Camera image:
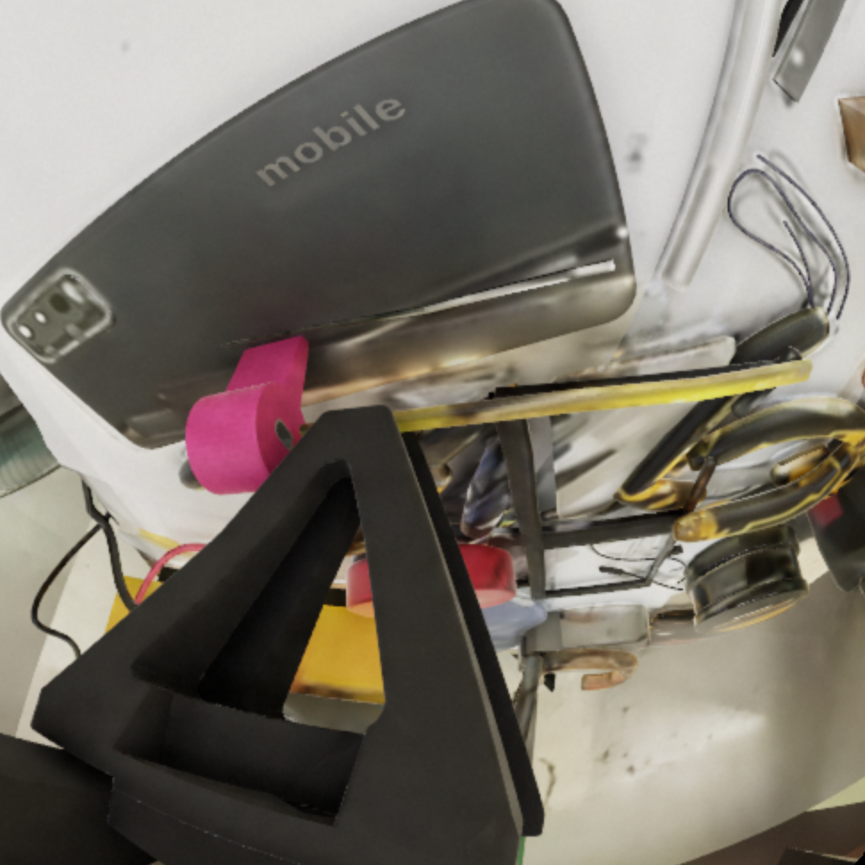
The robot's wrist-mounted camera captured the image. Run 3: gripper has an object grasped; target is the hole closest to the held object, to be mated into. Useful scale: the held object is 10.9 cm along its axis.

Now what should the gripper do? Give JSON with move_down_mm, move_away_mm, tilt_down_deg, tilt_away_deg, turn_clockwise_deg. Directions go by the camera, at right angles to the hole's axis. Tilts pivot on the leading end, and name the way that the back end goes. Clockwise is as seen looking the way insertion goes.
{"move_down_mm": -0.4, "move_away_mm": -5.9, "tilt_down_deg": -2, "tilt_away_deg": 1, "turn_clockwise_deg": 0}
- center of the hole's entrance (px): (284, 434)
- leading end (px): (303, 433)
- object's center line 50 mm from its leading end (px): (543, 405)
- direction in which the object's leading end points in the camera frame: [-0.90, 0.12, 0.42]
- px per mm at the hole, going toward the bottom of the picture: 4.9
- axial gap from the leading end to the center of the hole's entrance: 1.5 mm
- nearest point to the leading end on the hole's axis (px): (290, 433)
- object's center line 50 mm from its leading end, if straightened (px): (541, 394)
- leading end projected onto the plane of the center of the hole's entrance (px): (297, 434)
